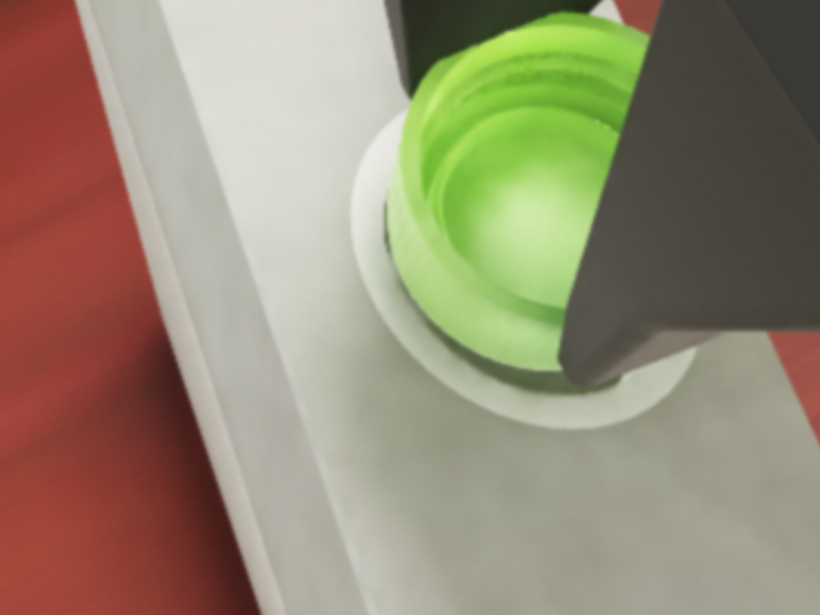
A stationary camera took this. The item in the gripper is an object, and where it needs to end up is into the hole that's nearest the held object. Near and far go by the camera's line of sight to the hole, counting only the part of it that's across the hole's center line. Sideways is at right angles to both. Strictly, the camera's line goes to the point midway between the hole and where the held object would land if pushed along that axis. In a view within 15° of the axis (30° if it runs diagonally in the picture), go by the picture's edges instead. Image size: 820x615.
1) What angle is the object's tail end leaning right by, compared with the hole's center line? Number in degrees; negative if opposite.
-6
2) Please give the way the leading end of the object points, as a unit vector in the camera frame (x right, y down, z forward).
[0.04, 0.28, 0.96]
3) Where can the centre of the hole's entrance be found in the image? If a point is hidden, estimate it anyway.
x=530, y=251
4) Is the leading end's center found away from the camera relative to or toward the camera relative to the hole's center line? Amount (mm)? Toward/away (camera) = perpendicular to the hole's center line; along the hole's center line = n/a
1.4 mm toward
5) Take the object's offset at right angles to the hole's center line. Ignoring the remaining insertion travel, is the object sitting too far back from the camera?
No.
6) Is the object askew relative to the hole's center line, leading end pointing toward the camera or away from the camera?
away
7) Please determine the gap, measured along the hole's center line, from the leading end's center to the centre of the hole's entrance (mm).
4.4
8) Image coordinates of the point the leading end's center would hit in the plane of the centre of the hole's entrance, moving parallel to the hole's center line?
x=516, y=254
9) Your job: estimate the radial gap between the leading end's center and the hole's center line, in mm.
1.7
